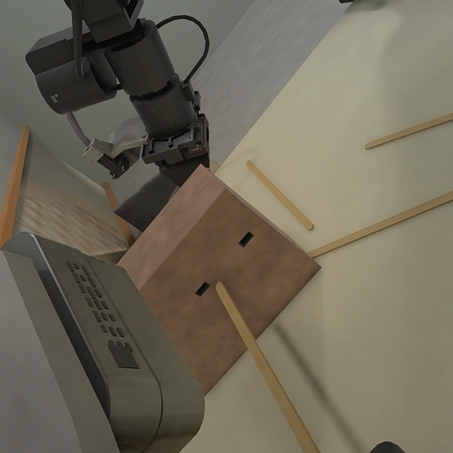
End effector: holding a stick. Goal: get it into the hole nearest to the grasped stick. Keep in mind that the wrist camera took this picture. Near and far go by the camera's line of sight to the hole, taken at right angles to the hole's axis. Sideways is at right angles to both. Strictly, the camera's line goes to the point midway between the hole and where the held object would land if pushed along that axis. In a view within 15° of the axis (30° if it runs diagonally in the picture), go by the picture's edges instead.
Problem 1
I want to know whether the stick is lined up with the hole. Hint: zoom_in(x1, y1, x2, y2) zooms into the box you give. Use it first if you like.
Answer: zoom_in(160, 240, 260, 340)
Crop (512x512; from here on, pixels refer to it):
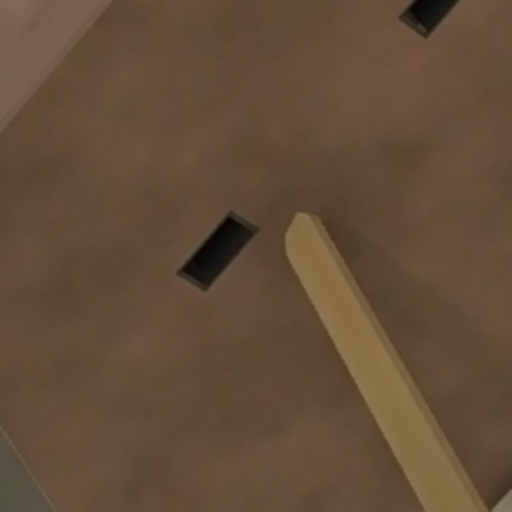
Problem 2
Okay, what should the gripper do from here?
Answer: Turn the stick 17° clockwise, as seen from its rear end. Move the stick 9 mm left and 2 mm farther from the camera. Then slide it straight in.
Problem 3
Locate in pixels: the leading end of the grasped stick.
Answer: (296, 224)
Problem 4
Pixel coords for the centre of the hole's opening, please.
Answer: (217, 251)
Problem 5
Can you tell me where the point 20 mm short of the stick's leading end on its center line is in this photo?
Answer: (355, 331)
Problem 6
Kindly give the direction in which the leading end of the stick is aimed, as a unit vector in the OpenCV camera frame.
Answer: [-0.32, -0.44, 0.84]
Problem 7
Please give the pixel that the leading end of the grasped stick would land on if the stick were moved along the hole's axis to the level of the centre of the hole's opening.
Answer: (282, 201)
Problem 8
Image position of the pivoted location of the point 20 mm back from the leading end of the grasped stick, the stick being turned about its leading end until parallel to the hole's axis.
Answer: (355, 325)
